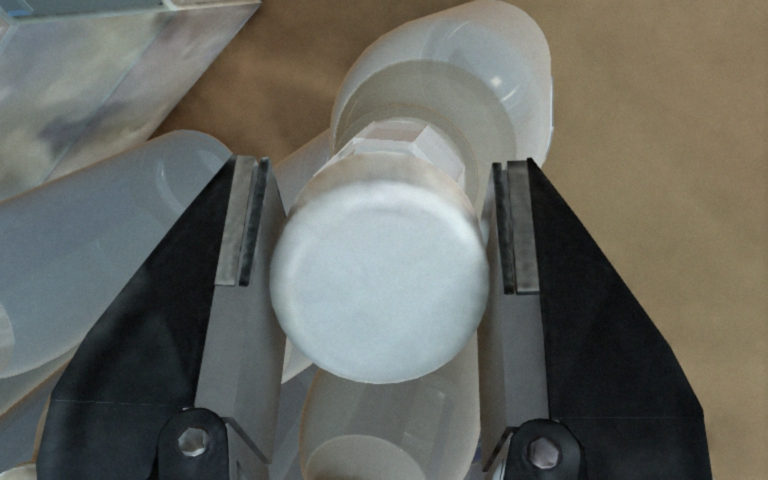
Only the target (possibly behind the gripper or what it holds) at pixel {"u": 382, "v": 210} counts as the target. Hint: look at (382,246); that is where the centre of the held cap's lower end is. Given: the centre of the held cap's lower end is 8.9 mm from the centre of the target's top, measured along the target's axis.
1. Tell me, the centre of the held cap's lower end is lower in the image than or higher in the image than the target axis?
lower
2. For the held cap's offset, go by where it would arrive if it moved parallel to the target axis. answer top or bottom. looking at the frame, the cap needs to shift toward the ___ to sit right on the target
top
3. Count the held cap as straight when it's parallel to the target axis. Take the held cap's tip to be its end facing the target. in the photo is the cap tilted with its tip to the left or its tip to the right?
left
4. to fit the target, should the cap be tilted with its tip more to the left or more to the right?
right
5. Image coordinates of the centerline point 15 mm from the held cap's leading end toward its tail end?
(378,284)
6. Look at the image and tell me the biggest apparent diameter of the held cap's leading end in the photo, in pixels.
197 px
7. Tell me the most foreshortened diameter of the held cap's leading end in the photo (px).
182 px
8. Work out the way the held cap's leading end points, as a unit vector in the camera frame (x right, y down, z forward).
[0.03, -0.35, 0.94]
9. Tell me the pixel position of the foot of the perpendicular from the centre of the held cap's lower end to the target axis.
(369,227)
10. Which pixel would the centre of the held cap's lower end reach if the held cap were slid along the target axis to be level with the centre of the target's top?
(394,227)
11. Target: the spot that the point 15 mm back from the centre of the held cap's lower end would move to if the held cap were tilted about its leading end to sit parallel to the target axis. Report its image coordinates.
(358,284)
